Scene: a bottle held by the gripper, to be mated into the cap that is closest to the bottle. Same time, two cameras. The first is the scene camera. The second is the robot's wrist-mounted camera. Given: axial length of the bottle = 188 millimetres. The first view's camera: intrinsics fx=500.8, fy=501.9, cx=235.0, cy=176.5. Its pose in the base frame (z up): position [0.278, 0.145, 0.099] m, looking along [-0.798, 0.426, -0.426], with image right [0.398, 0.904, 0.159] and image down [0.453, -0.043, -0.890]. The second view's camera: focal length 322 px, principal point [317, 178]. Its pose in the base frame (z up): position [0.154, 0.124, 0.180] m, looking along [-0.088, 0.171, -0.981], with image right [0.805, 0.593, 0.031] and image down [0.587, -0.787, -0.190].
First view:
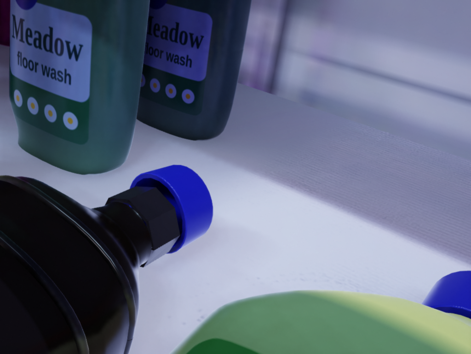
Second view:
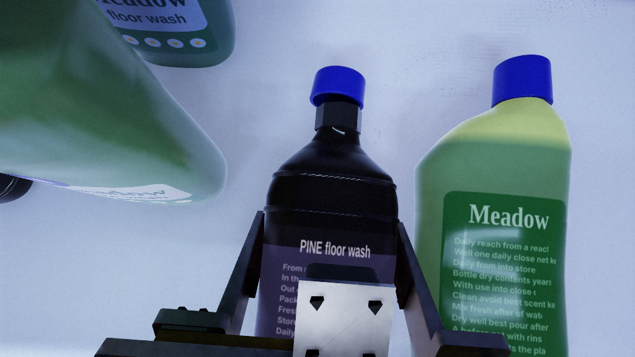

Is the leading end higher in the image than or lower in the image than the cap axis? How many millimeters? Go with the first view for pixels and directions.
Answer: 1.3 mm lower

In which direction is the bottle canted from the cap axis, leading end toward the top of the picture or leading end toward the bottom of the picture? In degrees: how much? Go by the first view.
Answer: 3° up

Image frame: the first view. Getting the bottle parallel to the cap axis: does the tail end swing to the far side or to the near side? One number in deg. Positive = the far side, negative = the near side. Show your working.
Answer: Leading end at [152, 218]
50 mm back along its center line: [35, 278]
If it were straight, that would be at [27, 273]
The difference has a component of 4.4 px to the near side
At about 1.4 px/mm, that's 4.4 / 1.4 = 3.1 mm
Its tail end leans asin(3.1 / 50) = 4° that way, so its leading end points to the far side
Final answer: 4

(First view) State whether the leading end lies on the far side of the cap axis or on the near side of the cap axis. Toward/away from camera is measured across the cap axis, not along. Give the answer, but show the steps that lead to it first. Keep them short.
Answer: The first view: leading end at [152, 218], cap at [155, 214]
The second view: leading end at [339, 110], cap at [336, 104]
Let g be the gap along the axis, d the offset away from the first view's camera, and s the offset downward in the first view
s ≈ 1.3 mm
In the first view it looks 1.8 mm out along the axis: 0.8 g + 0.6 d = 1.8
In the second view it looks 2.4 mm across the axis (right is positive): -0.76 d + 0.65 s = 2.4
Solving: g = 3.8 mm, d = -2.0 mm
Final answer: Near side

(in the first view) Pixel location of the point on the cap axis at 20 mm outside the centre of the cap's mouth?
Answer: [113, 232]

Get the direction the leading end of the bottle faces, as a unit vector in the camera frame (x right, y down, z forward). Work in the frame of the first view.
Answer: [0.57, -0.29, 0.77]

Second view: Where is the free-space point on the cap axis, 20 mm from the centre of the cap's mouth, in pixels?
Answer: [330, 135]

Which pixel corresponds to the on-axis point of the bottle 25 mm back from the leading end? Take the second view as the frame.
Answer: [335, 151]

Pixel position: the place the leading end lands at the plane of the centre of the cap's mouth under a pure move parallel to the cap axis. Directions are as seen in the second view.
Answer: [340, 104]

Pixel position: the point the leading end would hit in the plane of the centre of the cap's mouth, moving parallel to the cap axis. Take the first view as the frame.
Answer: [160, 215]

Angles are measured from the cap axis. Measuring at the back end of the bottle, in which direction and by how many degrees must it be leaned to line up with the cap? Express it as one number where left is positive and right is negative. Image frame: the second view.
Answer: +4°
